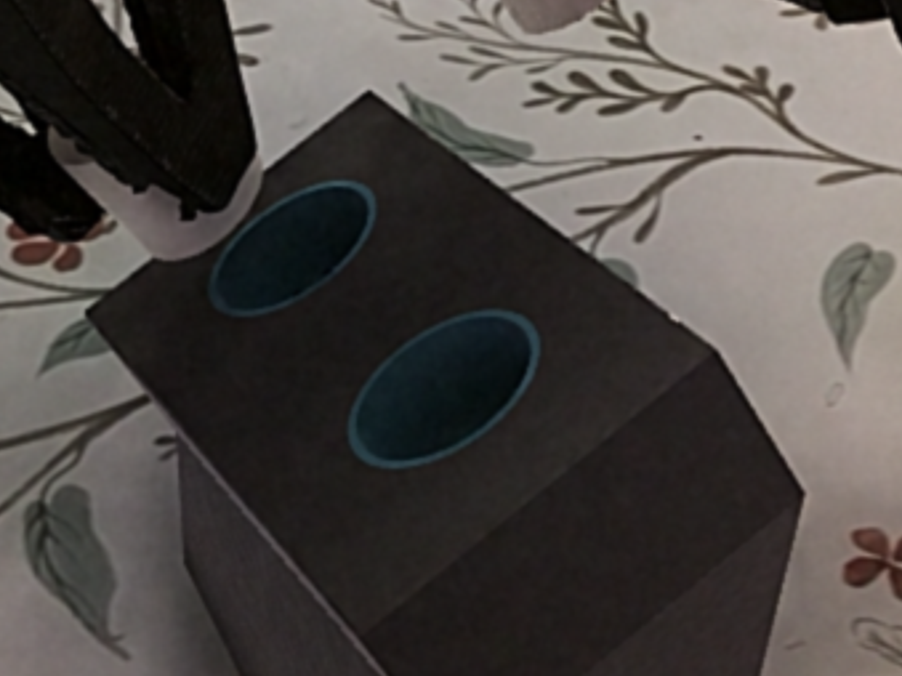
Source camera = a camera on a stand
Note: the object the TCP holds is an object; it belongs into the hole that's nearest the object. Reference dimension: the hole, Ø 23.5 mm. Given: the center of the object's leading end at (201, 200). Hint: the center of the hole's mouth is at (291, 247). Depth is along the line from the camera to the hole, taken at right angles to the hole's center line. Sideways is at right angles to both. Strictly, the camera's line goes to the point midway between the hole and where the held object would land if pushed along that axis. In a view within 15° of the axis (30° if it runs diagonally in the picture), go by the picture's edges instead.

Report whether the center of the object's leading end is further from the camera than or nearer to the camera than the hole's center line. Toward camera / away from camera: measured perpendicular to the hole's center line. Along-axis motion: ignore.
Further

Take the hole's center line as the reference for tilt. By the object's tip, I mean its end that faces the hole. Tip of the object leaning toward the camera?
No

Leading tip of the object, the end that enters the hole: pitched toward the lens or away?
Away

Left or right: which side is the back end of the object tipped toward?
Left
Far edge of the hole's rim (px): (266, 214)
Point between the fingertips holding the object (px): (156, 184)
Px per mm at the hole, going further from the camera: 3.6
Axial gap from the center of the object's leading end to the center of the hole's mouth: 10.1 mm
